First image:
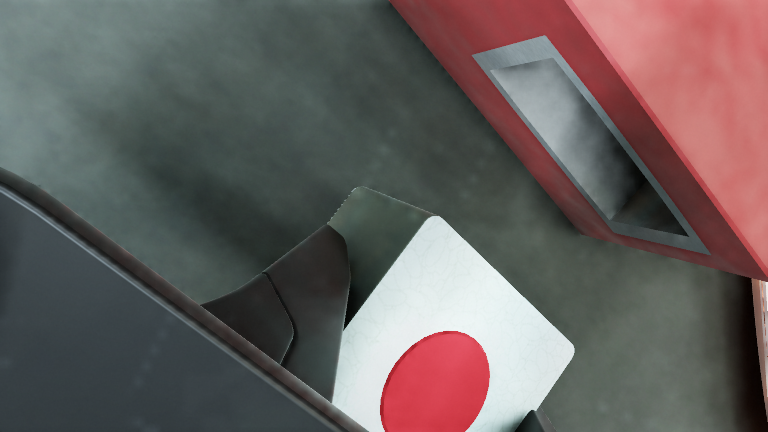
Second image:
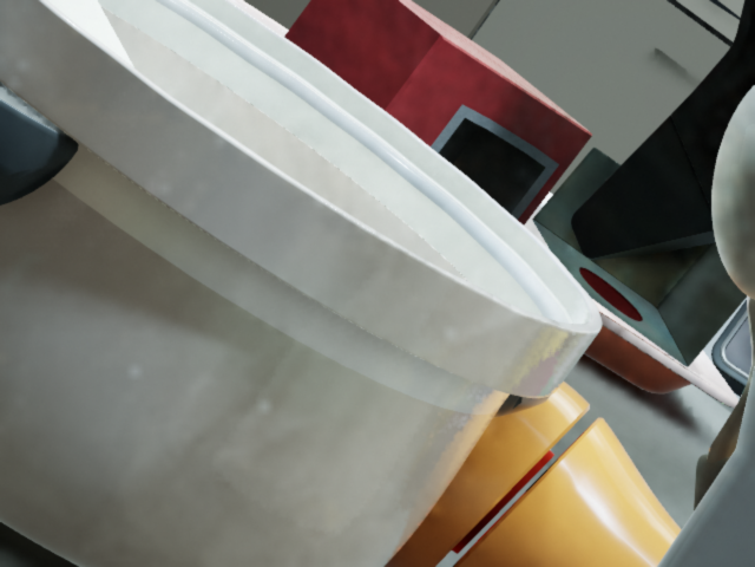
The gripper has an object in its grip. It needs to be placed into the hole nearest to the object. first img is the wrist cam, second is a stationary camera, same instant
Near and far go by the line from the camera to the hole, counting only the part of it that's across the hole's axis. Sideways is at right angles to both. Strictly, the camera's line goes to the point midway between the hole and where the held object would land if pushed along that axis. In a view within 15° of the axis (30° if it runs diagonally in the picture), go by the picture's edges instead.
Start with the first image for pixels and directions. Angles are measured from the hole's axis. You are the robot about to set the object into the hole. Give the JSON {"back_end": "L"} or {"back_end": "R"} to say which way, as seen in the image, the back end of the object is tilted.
{"back_end": "R"}
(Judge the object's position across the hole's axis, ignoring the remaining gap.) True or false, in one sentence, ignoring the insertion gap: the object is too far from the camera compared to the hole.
False, it is not too far from the camera.
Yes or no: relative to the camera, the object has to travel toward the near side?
No
